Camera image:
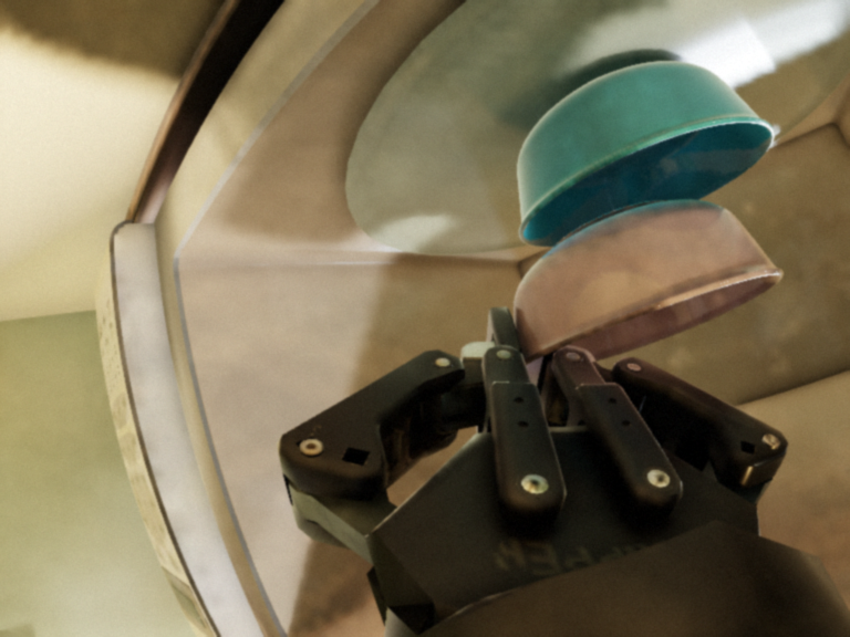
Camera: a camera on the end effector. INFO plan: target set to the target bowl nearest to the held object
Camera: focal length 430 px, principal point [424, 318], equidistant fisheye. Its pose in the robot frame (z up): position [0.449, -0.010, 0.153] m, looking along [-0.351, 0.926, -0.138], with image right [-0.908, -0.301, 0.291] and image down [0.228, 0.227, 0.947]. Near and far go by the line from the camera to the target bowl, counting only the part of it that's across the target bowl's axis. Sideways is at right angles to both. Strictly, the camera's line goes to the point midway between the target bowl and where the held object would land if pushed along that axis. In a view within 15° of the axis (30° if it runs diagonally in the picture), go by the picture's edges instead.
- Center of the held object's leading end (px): [616, 240]
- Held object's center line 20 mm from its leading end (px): [633, 284]
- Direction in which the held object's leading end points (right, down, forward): [-0.23, -0.93, 0.27]
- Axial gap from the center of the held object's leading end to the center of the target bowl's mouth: 12.0 mm
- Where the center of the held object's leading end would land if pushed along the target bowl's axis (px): [605, 214]

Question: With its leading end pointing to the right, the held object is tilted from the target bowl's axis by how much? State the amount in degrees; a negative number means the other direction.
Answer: -1

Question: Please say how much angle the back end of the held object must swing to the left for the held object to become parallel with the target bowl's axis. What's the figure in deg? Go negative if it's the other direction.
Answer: 1

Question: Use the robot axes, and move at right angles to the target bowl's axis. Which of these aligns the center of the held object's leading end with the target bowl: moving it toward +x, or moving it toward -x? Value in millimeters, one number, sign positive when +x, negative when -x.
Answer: -10.9

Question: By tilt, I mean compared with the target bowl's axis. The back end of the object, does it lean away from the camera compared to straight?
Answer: No

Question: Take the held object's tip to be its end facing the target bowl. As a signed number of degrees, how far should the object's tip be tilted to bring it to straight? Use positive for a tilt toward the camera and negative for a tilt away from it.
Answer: +9°

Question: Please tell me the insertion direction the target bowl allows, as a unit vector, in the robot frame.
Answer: [0.00, 0.00, -1.00]

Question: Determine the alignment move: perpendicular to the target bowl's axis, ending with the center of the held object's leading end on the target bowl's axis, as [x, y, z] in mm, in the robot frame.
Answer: [-10.9, -18.5, 0.0]

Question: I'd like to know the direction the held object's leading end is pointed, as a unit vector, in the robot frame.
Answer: [-0.10, 0.11, -0.99]

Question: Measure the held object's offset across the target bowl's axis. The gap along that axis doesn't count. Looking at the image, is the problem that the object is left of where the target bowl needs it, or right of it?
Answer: It's left of it.

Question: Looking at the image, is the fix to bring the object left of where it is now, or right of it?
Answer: The fix is to bring it right.
